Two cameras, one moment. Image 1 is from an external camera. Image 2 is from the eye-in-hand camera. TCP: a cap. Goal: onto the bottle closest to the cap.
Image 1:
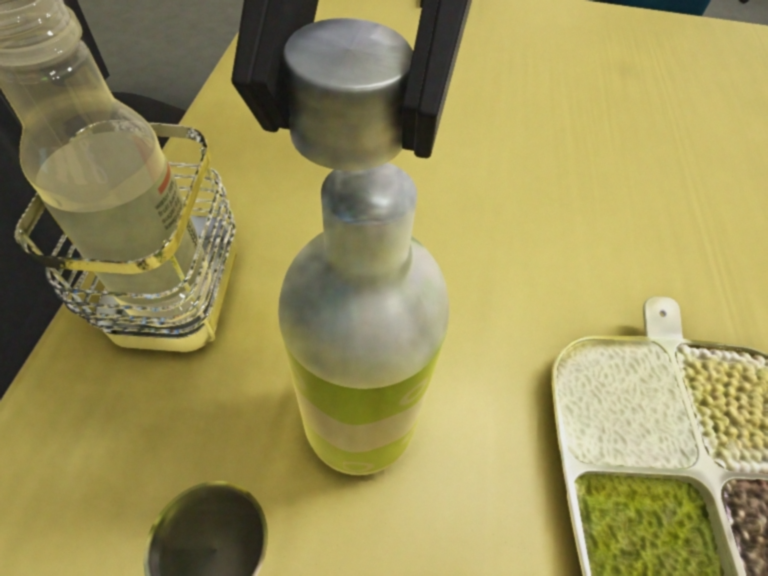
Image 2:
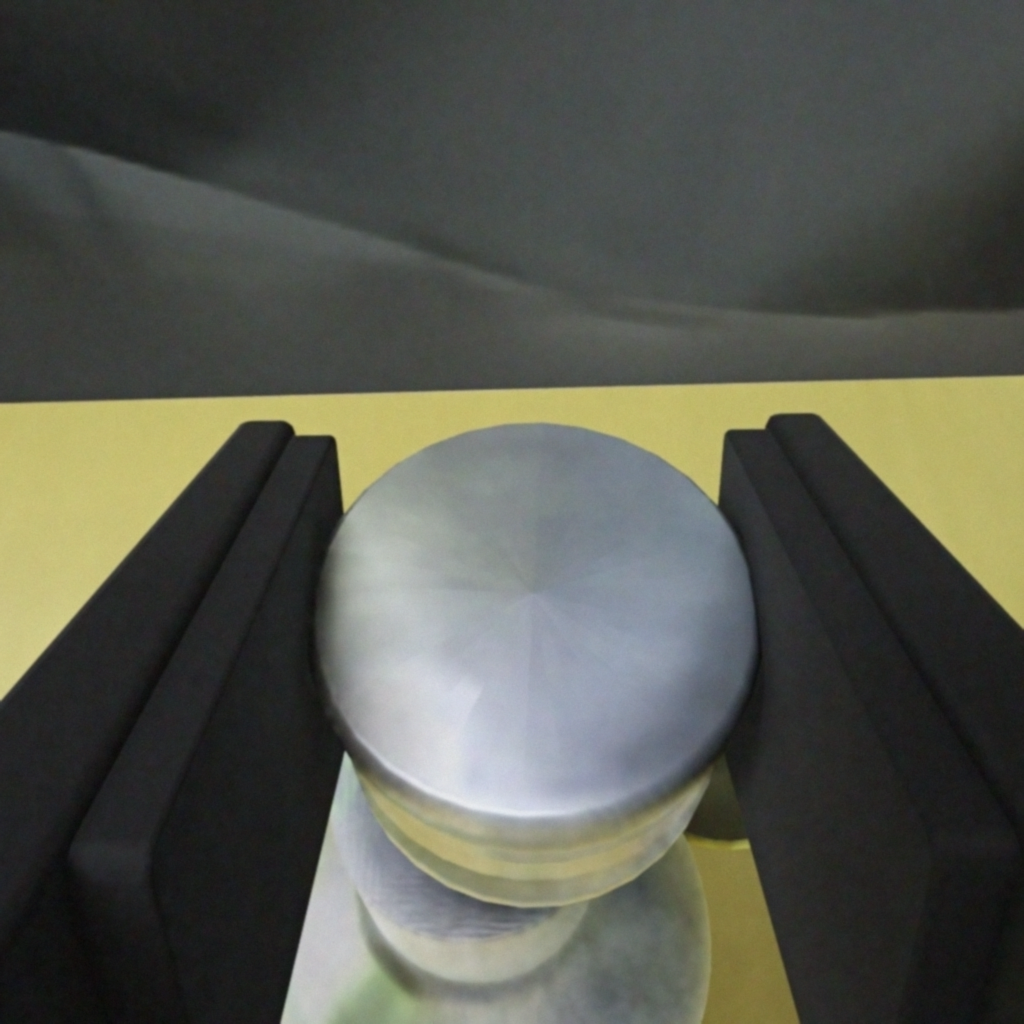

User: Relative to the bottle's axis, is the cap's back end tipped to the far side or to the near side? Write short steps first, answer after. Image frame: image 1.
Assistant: If it were straight, the cap would be seen about 51° from end-on
It's seen about 53° from end-on
Its back end leans 53 - 51 = 2° to the far side, so its bottom points to the near side
=> Far side
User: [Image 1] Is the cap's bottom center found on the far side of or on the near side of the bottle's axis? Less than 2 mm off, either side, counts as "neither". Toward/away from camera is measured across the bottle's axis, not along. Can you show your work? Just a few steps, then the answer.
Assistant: Image 1: bottom at (348, 135), bottle at (369, 192)
Image 2: bottom at (532, 722), bottle at (470, 791)
Let g be the gap along the axis, d the offset away from image 1's camera, and s the offset to the right in image 1
s ≈ -5.7 mm
In image 1 it looks 13.7 mm out along the axis: 0.71 g + 0.71 d + 0.02 s = 13.7
In image 2 it looks 4.6 mm out along the axis: 0.32 g - 0.95 d - 0.05 s = 4.6
Solving: g = 18.0 mm, d = 1.5 mm
=> neither
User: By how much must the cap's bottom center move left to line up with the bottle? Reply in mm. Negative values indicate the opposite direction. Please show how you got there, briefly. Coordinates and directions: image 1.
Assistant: Bottom at (348, 135), bottle at (369, 192)
Gap along the axis ≈ 18.0 mm
Pushed straight on, it lands at (349, 187)
Its miss has a component of 20.3 px left
Scale that way ≈ 3.56 px/mm
Offset = 20.3 / 3.56 = 5.7 mm
=> -5.7
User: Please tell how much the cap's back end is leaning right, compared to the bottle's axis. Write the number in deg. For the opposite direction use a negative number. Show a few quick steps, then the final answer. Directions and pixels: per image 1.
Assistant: Bottom at (348, 135)
20 mm back along its center line: (349, 59)
If it were straight, that would be at (348, 61)
The difference has a component of 1.0 px right
At about 4.6 px/mm, that's 1.0 / 4.6 = 0.2 mm
Its back end leans asin(0.2 / 20) = 1° that way, so its bottom points left
=> 1
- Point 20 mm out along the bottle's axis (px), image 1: (371, 134)
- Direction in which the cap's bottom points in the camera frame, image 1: [-0.06, 0.58, 0.81]
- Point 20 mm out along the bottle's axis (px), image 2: (459, 708)
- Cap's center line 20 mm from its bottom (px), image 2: (533, 610)
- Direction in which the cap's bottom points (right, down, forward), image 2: [0.01, 0.54, 0.84]
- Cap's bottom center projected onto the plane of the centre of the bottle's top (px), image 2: (531, 795)
